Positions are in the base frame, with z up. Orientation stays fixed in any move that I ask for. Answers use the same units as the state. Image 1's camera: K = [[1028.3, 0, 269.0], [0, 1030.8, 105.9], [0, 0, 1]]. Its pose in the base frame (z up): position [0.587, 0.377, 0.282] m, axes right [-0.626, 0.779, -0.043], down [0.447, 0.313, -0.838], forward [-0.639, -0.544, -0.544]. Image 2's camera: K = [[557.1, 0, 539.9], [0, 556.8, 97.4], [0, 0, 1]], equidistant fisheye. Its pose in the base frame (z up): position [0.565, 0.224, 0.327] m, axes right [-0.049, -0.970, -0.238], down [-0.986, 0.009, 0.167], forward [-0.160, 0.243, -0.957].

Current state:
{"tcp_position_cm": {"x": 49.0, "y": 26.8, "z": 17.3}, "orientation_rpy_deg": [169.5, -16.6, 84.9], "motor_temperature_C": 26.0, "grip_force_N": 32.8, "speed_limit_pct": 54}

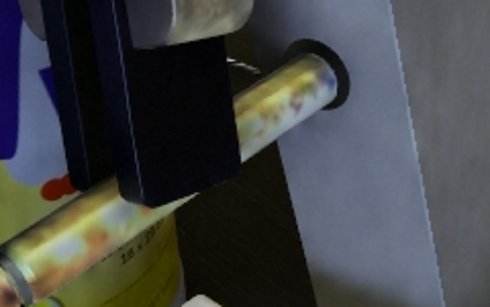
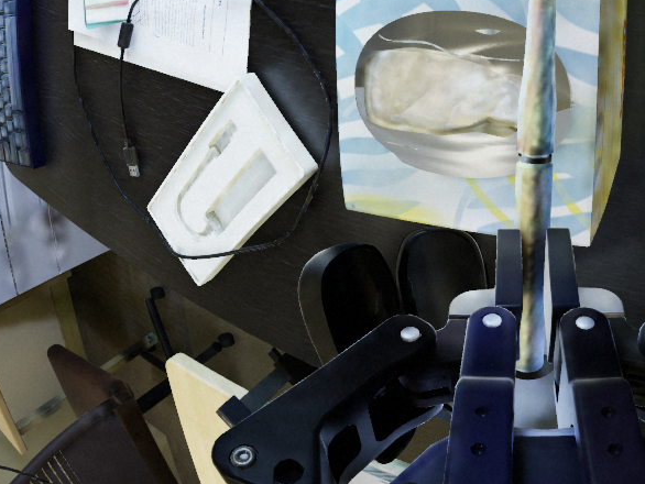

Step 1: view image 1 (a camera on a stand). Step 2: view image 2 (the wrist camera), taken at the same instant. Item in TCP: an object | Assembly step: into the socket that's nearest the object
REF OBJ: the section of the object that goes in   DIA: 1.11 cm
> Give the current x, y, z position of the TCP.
{"x": 49.0, "y": 26.8, "z": 17.3}

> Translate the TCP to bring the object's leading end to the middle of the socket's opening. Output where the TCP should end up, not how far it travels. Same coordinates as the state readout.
{"x": 48.9, "y": 26.6, "z": 17.2}

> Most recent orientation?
[169.5, -16.6, 84.9]
